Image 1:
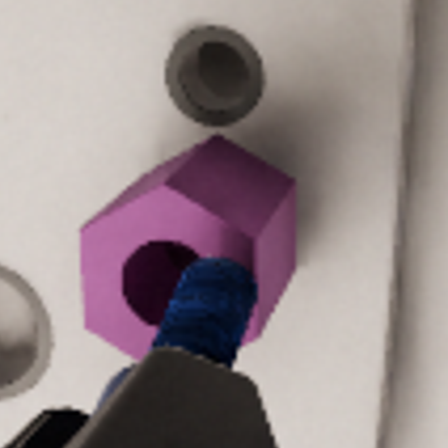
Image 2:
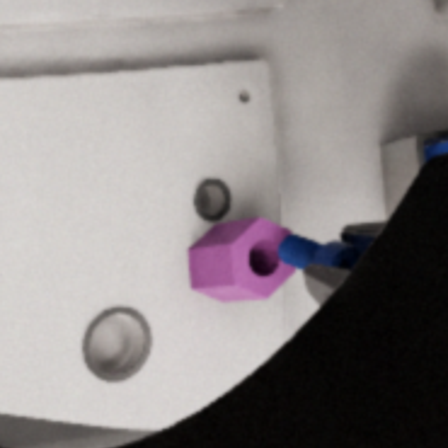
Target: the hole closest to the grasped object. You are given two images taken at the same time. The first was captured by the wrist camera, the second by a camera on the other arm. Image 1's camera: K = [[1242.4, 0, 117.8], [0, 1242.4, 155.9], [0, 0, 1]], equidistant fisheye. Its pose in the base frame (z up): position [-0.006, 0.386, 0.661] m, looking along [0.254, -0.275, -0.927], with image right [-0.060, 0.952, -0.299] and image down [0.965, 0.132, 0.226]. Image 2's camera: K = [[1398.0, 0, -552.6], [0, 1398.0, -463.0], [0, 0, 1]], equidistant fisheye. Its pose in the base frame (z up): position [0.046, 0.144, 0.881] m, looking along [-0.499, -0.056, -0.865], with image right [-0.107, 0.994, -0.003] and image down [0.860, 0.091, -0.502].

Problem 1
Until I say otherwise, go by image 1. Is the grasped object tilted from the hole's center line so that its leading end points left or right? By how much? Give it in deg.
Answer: right, 0.3°
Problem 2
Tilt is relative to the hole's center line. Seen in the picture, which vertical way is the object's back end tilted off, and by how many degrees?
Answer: Down, 16.1°
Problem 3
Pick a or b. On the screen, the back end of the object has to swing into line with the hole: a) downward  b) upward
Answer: b
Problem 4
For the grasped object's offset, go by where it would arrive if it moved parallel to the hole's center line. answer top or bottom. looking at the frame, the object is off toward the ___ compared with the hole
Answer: top
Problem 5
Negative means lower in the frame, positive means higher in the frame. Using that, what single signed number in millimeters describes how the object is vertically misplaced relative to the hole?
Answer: +2 mm
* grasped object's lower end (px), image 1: [220, 286]
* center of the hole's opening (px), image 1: [166, 285]
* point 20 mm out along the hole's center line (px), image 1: [109, 354]
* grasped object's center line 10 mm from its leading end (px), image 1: [197, 344]
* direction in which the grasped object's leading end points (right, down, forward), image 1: [0.29, -0.49, 0.82]
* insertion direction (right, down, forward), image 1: [0.30, -0.23, 0.93]
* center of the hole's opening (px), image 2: [264, 257]
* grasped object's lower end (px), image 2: [289, 248]
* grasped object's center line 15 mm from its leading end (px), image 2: [319, 259]
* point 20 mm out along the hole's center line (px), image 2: [304, 252]
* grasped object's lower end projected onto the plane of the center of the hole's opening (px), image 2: [284, 249]
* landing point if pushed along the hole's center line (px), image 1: [226, 278]
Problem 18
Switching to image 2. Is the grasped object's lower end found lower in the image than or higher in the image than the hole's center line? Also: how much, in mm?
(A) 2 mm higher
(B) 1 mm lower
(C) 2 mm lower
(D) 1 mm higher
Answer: A
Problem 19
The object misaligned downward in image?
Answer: No
